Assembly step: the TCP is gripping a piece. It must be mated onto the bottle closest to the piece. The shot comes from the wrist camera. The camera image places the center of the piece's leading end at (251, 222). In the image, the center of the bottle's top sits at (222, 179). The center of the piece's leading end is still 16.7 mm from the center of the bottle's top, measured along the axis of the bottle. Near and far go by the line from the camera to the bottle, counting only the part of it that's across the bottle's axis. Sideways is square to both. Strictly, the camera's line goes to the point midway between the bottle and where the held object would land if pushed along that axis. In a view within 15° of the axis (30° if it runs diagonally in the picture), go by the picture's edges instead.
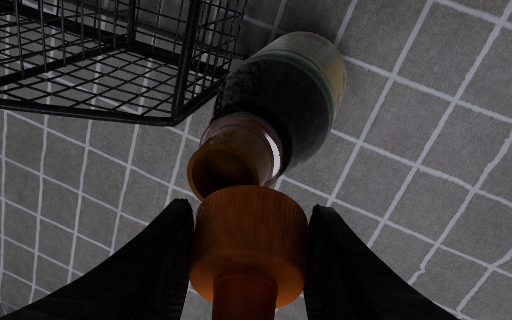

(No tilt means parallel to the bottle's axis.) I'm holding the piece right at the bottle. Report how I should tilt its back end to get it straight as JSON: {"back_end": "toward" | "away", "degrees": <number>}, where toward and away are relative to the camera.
{"back_end": "toward", "degrees": 11}

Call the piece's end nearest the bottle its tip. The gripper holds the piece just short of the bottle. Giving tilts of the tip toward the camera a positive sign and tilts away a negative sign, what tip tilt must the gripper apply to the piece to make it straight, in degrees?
-11°

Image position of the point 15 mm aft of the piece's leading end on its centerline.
(247, 268)

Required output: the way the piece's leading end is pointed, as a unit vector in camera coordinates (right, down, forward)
[0.07, -0.68, 0.73]

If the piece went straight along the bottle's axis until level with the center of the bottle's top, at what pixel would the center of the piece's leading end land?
(266, 194)

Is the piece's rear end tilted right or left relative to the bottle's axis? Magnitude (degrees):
right, 18 degrees
